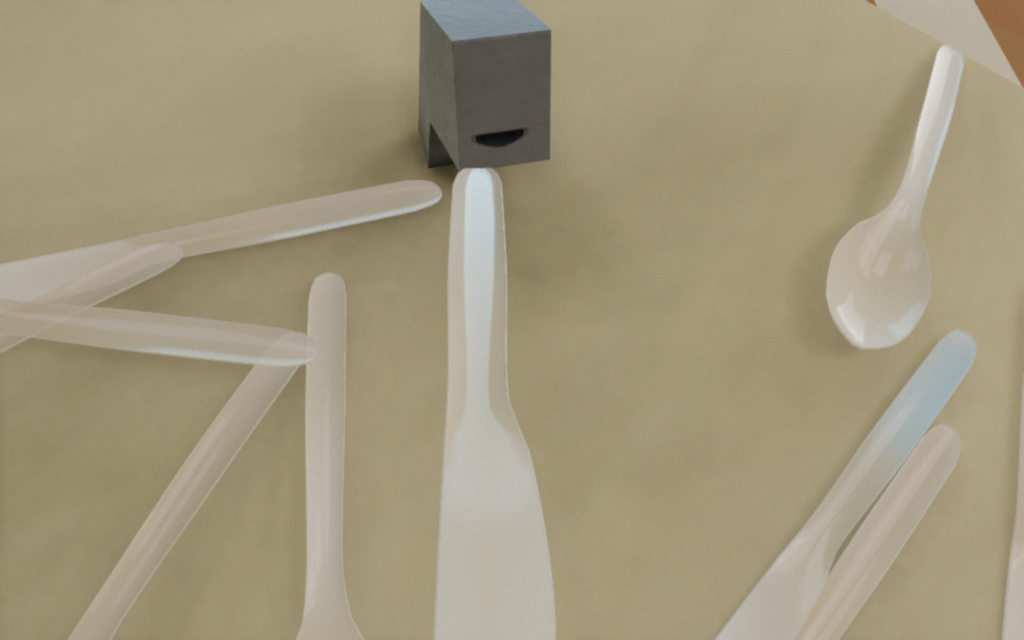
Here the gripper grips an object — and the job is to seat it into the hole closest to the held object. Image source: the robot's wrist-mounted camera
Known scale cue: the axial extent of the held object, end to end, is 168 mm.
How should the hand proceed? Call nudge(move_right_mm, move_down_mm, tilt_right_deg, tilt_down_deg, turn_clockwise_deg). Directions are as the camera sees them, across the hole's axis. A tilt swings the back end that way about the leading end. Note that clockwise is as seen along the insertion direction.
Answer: nudge(9.0, -2.3, 15, -1, 0)
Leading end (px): (477, 168)
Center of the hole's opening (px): (500, 139)
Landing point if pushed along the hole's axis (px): (466, 152)
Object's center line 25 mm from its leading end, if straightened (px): (506, 214)
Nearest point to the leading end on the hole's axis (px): (511, 155)
